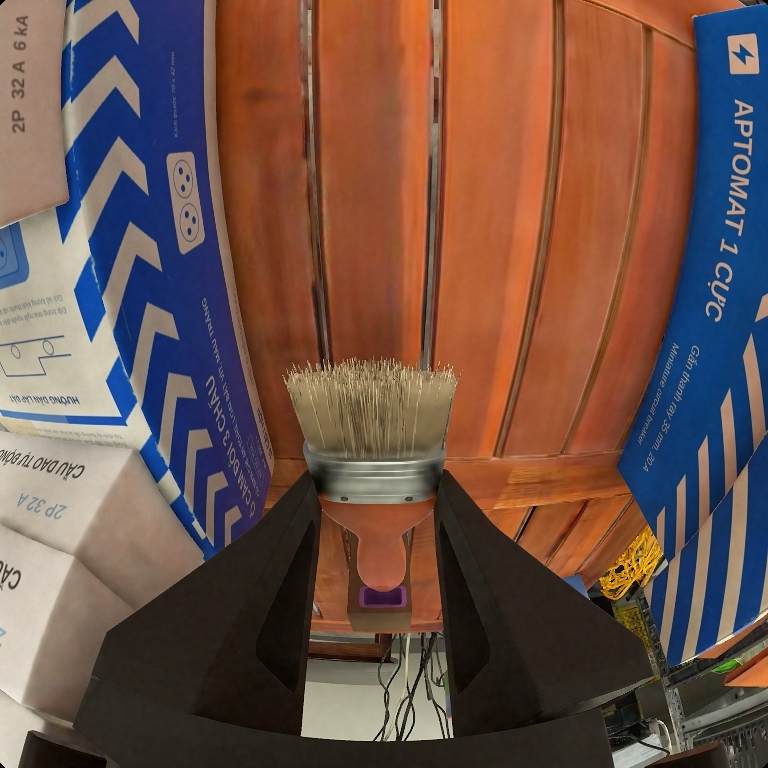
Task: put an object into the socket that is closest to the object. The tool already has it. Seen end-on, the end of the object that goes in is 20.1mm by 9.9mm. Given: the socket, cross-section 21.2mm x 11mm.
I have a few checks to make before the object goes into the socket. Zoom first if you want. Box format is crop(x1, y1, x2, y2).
crop(330, 510, 460, 640)
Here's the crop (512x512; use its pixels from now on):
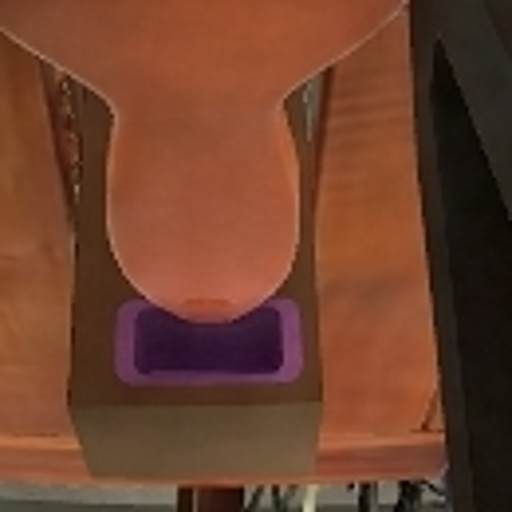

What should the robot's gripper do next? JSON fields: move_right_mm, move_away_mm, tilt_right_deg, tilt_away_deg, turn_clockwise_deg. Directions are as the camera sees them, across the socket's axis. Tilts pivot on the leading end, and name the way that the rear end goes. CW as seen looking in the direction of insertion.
{"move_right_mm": -0.5, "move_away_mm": -4.3, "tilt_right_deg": 0, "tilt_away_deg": 9, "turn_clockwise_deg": -1}

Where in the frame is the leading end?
(209, 299)

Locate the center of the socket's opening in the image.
(208, 341)

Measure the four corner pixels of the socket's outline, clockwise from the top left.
(135, 308), (281, 306), (283, 373), (133, 375)

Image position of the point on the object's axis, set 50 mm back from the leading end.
(202, 192)

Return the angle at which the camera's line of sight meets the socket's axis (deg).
21.9 degrees

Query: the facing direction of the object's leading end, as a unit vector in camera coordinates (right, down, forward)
[0.01, 0.71, 0.70]

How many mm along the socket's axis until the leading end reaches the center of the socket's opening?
6 mm

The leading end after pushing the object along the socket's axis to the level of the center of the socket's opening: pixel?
(210, 315)

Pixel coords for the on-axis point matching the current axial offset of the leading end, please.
(207, 326)

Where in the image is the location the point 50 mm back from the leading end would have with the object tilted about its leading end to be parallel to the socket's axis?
(201, 130)
